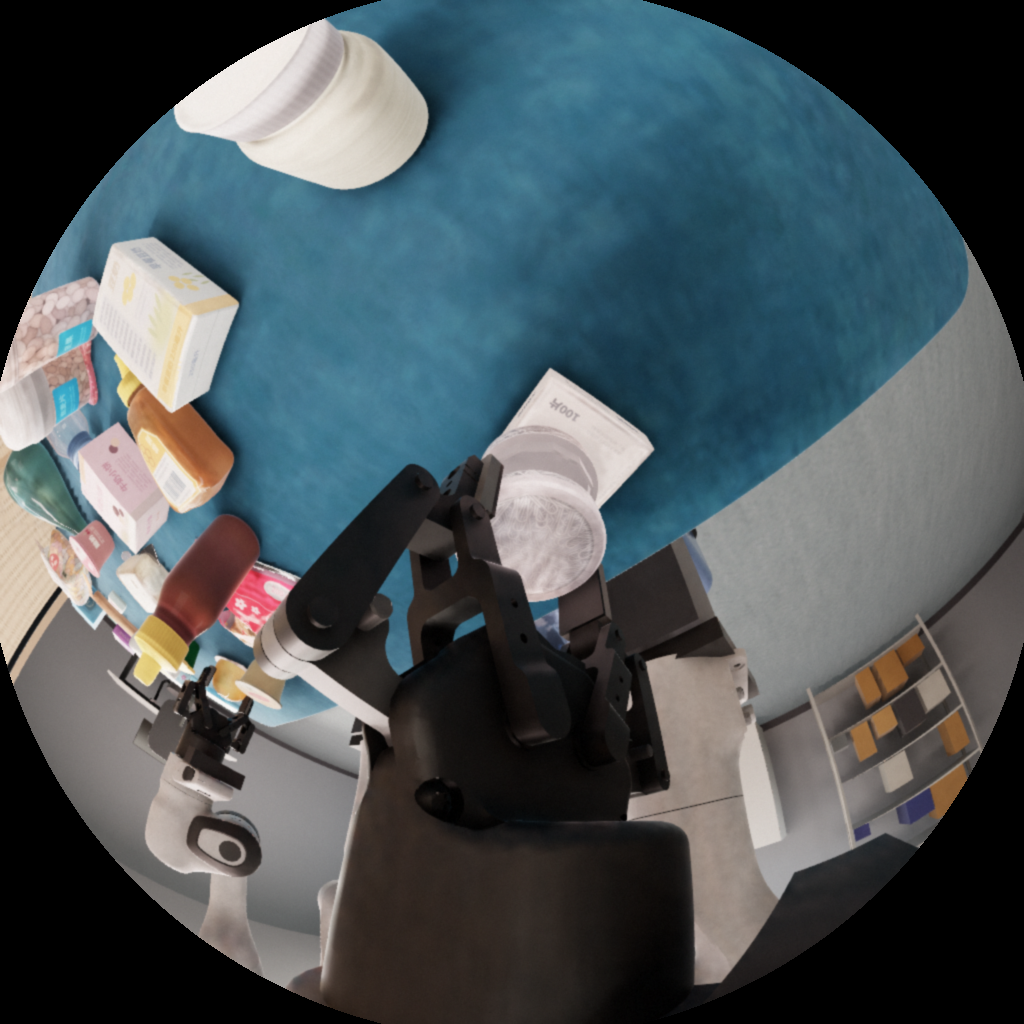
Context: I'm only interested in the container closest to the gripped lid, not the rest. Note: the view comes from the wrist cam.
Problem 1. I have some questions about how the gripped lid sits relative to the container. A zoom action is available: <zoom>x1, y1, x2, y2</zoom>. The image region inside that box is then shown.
<zoom>370, 350, 630, 610</zoom>
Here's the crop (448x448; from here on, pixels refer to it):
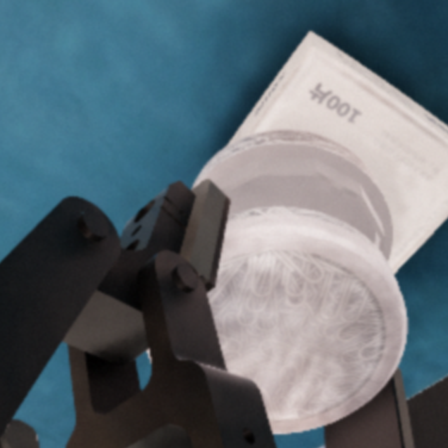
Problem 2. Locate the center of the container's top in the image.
(286, 258)
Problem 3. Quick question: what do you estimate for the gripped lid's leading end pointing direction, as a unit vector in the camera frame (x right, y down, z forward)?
[0.01, -0.53, 0.84]
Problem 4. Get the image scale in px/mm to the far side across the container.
3.0
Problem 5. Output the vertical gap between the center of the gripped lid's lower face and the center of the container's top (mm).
25 mm
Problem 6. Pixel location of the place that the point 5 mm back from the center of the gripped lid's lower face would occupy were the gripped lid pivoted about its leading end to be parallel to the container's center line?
(275, 333)
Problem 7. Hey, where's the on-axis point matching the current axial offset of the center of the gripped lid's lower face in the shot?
(285, 316)
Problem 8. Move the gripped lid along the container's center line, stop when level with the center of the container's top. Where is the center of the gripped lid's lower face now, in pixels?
(277, 261)
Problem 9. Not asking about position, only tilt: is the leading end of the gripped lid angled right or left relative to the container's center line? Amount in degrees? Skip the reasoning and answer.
left, 3°
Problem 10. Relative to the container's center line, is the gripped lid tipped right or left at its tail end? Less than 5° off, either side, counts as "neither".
neither
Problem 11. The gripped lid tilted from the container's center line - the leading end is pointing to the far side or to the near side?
far side
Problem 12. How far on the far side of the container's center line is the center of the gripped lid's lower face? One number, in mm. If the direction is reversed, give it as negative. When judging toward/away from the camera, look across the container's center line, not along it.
1
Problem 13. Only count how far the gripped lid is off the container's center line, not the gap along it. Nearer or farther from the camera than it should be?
farther
